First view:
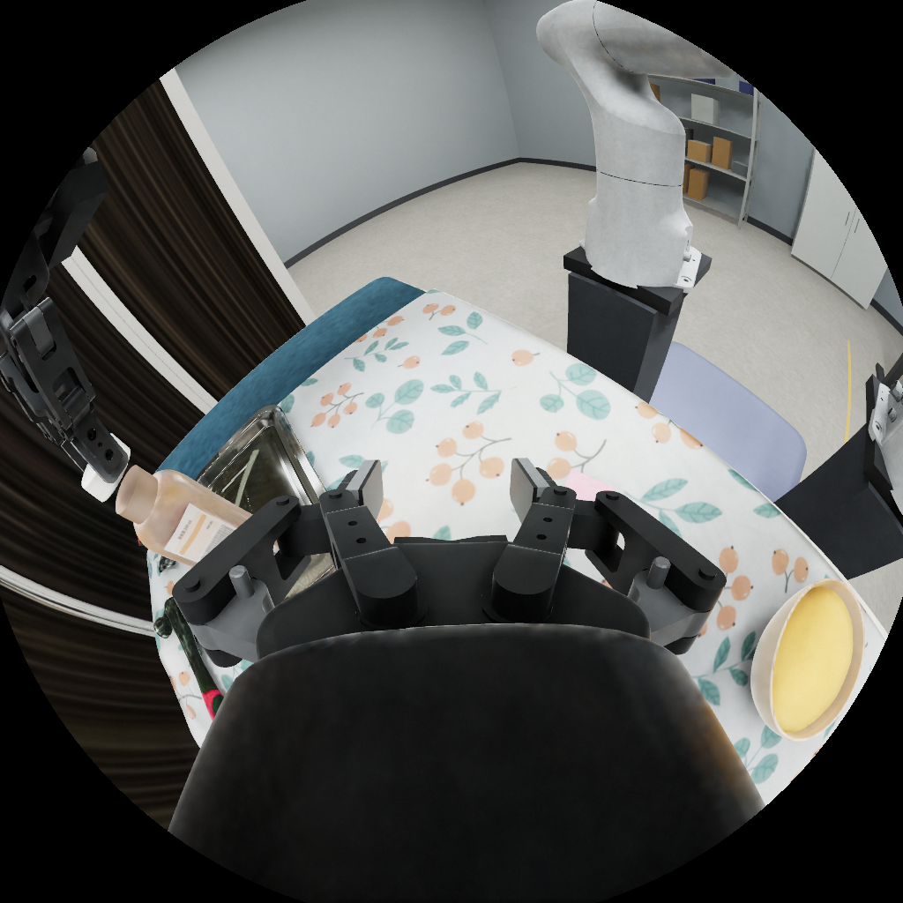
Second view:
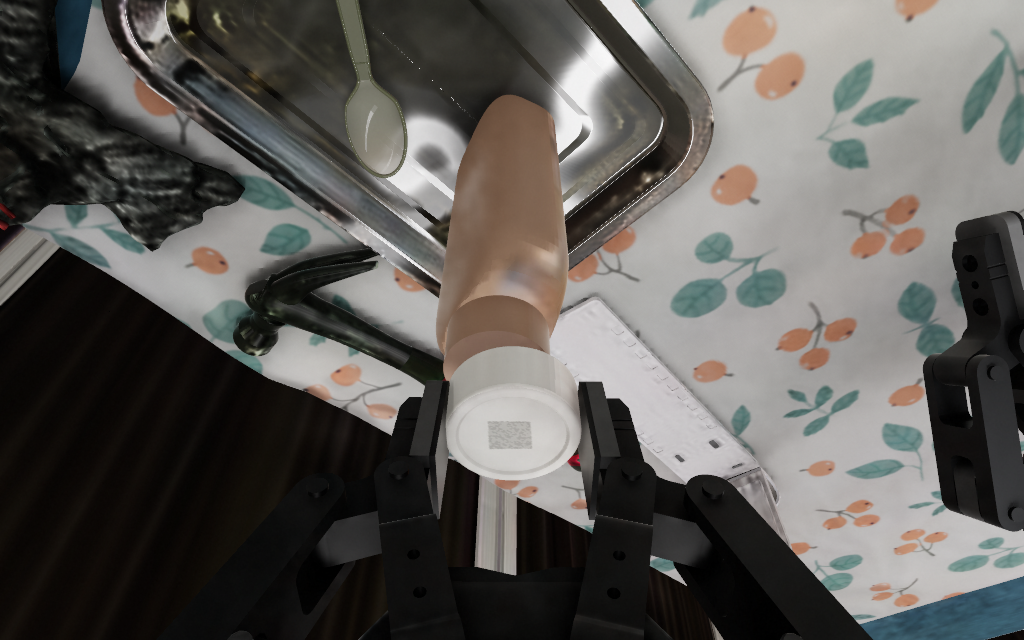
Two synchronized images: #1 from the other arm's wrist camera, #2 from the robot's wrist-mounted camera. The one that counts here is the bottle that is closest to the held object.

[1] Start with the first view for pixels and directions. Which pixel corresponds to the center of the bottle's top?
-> [126, 489]
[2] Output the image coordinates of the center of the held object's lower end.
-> [114, 474]
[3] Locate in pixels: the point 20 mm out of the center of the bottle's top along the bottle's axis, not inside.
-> [104, 475]
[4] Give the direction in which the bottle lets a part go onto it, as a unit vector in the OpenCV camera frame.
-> [0.23, 0.49, 0.84]
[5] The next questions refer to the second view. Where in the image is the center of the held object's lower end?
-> [512, 395]
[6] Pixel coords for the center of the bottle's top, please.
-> [497, 371]
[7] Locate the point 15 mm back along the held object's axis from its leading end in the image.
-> [512, 430]
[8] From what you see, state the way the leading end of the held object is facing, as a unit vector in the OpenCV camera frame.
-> [0.00, -0.60, 0.80]
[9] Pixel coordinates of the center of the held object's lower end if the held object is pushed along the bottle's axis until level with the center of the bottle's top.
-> [512, 363]
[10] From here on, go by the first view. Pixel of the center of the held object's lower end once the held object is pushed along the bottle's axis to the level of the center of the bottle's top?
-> [130, 484]
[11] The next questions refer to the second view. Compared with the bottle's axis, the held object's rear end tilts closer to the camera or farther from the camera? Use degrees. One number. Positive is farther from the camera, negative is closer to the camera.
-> -5
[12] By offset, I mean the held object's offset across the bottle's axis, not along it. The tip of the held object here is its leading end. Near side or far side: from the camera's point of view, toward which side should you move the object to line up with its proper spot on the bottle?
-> Far side
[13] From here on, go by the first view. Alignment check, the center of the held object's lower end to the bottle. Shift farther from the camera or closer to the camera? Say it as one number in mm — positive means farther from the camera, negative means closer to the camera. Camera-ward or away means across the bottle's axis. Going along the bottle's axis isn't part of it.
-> 4.7
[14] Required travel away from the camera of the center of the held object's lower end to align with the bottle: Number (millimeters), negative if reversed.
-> 4.7
